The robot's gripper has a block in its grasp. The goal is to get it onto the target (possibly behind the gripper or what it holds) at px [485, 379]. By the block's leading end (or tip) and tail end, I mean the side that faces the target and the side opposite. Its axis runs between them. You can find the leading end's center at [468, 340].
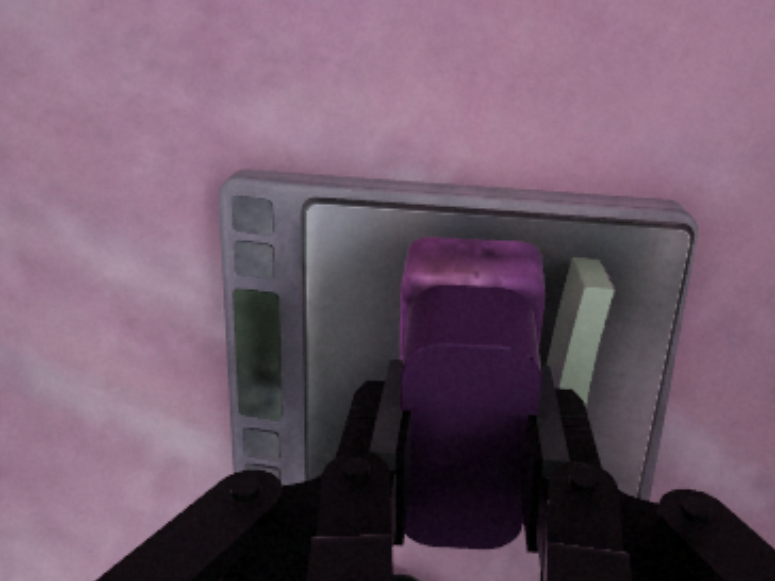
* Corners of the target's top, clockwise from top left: [299, 198], [699, 222], [640, 531], [302, 513]
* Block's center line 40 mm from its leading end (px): [467, 457]
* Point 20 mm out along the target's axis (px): [488, 421]
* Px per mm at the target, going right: 3.6
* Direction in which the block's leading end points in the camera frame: [0.03, -0.49, 0.87]
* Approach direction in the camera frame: [0.01, -0.34, 0.94]
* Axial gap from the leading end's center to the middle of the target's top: 8 mm
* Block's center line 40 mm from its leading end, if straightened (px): [472, 433]
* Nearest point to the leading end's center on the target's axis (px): [486, 394]
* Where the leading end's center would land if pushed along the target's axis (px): [467, 326]
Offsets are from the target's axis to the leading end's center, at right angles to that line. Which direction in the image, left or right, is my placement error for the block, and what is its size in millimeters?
Left, 4 mm
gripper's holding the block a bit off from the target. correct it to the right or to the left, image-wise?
to the right
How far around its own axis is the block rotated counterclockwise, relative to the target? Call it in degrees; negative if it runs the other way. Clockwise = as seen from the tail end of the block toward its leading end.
1
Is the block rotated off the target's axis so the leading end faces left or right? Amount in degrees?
Right, 2°
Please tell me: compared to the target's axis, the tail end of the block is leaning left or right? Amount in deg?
Left, 2°
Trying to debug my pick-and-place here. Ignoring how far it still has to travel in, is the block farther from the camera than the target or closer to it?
Closer
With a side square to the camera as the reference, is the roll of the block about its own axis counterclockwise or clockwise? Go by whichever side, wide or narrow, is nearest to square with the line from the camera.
Clockwise
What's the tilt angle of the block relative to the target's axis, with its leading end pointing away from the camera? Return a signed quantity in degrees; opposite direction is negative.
-9
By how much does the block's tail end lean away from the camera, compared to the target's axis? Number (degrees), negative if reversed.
9
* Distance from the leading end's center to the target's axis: 17 mm
